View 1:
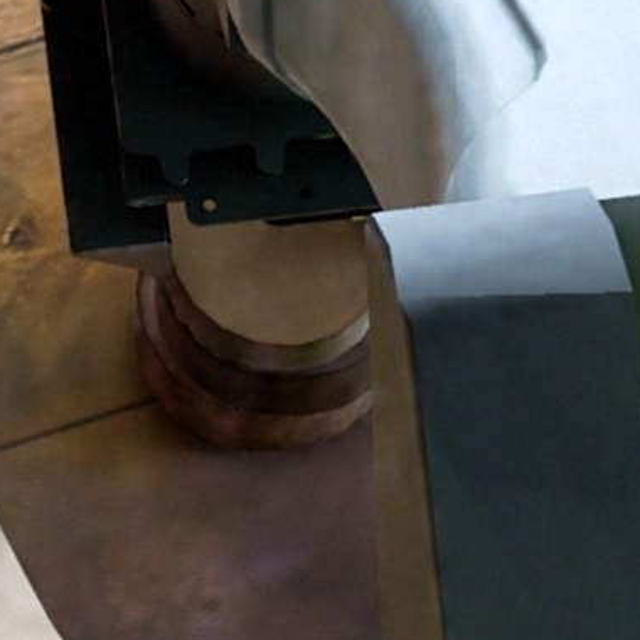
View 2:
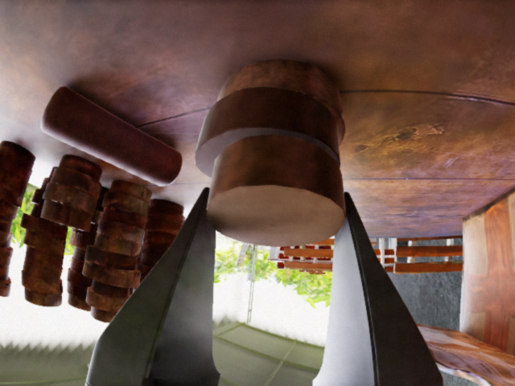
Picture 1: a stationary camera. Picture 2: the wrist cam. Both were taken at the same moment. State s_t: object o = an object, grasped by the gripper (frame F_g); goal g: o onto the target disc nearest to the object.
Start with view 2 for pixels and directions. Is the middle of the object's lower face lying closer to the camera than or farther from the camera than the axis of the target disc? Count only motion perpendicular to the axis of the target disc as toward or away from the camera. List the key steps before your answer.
View 2: leading end at (276, 182), target disc at (269, 171)
View 1: leading end at (275, 259), target disc at (285, 253)
Let g be the gap along the axis, d the offset away from view 2's camera, and s the offset to the right in view 2
s ≈ 3.4 mm
In view 2 it looks 3.9 mm out along the axis: 0.91 g + 0.41 d - 0.01 s = 3.9
In view 1 it looks -1.7 mm out along the axis: 0.54 g + 0.83 d - 0.15 s = -1.7
Solving: g = 7.0 mm, d = -6.0 mm
Answer: Closer

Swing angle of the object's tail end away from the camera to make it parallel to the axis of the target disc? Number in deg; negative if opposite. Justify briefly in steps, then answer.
Leading end at (276, 182)
10 mm back along its center line: (275, 204)
If it were straight, that would be at (274, 206)
The difference has a component of 1.3 px closer to the camera
At about 0.71 px/mm, that's 1.3 / 0.71 = 1.8 mm
Its tail end leans asin(1.8 / 10) = 10° that way, so its leading end points farther from the camera
Answer: 10

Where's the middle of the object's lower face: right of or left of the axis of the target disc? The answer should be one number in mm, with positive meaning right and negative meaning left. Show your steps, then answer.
Leading end at (276, 182), target disc at (269, 171)
Gap along the axis ≈ 7.1 mm
Pushed straight on, it lands at (277, 166)
Its miss has a component of 8.0 px right
Scale that way ≈ 2.34 px/mm
Offset = 8.0 / 2.34 = 3.4 mm
Answer: 3.4
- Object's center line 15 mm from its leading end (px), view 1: (278, 234)
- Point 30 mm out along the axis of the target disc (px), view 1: (293, 182)
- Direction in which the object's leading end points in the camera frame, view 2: [0.08, -0.87, 0.48]
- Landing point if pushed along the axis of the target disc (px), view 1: (273, 275)
